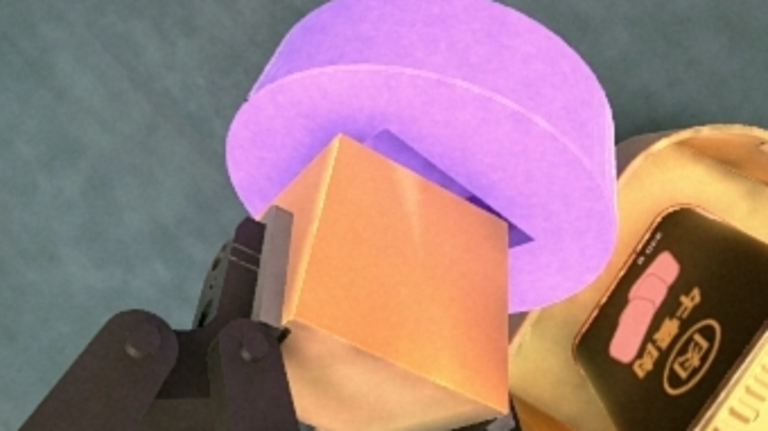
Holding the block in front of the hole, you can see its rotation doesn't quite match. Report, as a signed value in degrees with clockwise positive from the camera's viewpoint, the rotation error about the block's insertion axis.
-4 degrees

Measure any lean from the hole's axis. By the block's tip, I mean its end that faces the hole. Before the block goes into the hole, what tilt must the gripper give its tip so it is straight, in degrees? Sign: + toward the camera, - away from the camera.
+2°

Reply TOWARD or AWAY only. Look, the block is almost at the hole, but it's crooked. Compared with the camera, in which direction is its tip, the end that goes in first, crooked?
AWAY

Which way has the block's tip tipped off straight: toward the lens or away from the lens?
Away from the lens, by 2°.

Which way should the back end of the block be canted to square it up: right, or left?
It should be canted left.

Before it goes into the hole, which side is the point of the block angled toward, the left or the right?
It's angled toward the left.

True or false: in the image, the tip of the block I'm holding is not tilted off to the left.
False

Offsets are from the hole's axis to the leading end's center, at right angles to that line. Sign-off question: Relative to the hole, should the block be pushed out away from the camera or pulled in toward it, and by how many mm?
Out away from the camera, 10.8 mm

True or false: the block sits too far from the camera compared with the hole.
False

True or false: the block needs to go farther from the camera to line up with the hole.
True

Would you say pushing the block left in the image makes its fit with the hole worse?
Yes

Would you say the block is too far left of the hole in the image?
Yes
